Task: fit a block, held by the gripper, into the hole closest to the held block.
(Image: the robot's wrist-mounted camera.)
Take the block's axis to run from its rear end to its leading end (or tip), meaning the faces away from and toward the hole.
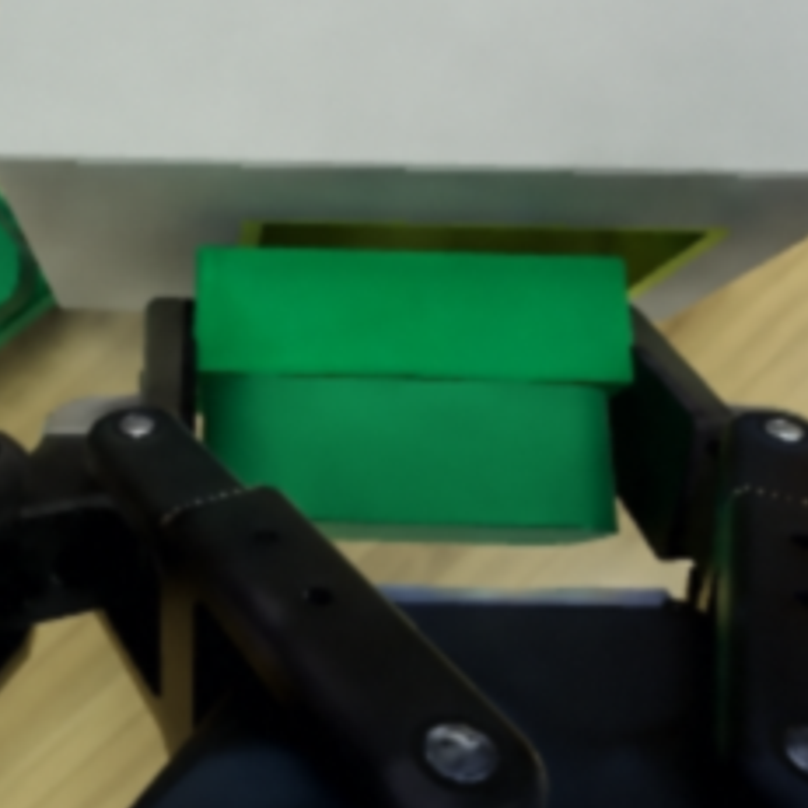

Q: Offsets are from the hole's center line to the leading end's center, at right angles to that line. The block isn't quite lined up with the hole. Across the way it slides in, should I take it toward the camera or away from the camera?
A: away
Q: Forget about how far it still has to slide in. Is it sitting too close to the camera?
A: Yes
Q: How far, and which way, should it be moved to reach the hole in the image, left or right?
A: 11 mm right
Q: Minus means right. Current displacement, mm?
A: 11 mm
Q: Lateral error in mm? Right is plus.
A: -11 mm
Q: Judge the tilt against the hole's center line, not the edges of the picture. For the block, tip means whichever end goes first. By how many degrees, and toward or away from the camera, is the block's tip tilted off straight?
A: 2 degrees, away from the camera.
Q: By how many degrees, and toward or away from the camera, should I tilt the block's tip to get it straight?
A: 2 degrees, toward the camera.
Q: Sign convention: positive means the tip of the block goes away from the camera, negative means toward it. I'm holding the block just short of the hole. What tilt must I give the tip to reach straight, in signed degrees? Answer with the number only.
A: -2
